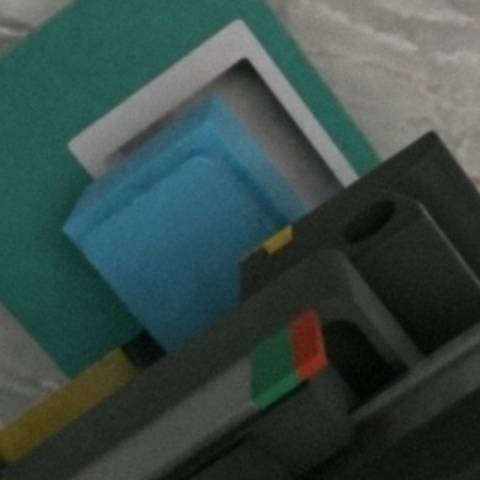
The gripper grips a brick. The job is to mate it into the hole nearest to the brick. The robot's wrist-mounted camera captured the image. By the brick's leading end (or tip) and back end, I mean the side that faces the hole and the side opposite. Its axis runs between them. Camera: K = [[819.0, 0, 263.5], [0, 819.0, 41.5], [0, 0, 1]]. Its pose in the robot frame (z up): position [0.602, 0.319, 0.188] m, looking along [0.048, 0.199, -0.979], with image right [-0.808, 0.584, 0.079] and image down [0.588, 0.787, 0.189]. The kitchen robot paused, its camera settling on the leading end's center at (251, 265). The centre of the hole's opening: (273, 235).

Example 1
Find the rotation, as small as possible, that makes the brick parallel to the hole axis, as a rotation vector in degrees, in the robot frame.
[-3, -3, 0]
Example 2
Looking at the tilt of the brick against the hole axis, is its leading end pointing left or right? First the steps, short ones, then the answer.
Leading end at (251, 265)
10 mm back along its center line: (250, 290)
If it were straight, that would be at (254, 290)
The difference has a component of 4.3 px left
At about 5.48 px/mm, that's 4.3 / 5.48 = 0.8 mm
Its back end leans asin(0.8 / 10) = 5° that way, so its leading end points right
So: right
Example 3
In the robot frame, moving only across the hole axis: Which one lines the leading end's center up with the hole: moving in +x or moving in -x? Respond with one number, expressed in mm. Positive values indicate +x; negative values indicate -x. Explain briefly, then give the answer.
Move right ≈ 5.4 mm, along [-0.89, 0.45, 0.00]
Move away from the camera ≈ -2.6 mm, along [0.45, 0.89, 0.00]
x: 5.4 × -0.89 + -2.6 × 0.45 = -6.0 mm
So: -6.0
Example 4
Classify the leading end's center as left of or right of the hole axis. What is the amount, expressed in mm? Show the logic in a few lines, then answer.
Leading end at (251, 265), hole at (273, 235)
Gap along the axis ≈ 5.7 mm
Pushed straight in, it lands at (249, 252)
Its miss has a component of 26.9 px left
Scale that way ≈ 4.97 px/mm
Offset = 26.9 / 4.97 = 5.4 mm
So: 5.4 mm left
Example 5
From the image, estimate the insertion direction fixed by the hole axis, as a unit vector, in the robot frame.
[0.00, 0.00, -1.00]
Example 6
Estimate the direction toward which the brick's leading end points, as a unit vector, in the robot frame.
[-0.06, 0.05, -1.00]
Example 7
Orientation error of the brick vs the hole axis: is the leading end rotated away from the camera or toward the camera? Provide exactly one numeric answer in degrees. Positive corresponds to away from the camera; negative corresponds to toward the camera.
1
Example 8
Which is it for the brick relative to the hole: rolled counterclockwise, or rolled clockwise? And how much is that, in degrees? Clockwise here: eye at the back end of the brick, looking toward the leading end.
1° counterclockwise
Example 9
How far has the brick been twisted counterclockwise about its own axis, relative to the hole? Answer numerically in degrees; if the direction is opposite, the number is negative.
1
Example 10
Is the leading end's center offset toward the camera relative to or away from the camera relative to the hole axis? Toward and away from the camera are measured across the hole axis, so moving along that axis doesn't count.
away
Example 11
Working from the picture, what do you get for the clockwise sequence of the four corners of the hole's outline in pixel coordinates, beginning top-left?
(101, 160), (245, 55), (434, 306), (299, 400)
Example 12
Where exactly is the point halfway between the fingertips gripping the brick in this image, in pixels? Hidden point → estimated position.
(258, 286)
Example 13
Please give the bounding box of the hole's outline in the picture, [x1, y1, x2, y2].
[101, 55, 434, 400]
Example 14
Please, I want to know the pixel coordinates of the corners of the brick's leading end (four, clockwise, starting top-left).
(84, 187), (215, 91), (411, 340), (283, 426)
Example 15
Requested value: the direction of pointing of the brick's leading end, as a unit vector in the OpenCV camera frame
[0.00, -0.18, 0.98]
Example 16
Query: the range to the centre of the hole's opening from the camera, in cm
16.9 cm
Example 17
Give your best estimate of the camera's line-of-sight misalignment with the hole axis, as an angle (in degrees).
25
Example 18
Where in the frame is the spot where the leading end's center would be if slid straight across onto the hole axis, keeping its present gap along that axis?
(276, 247)
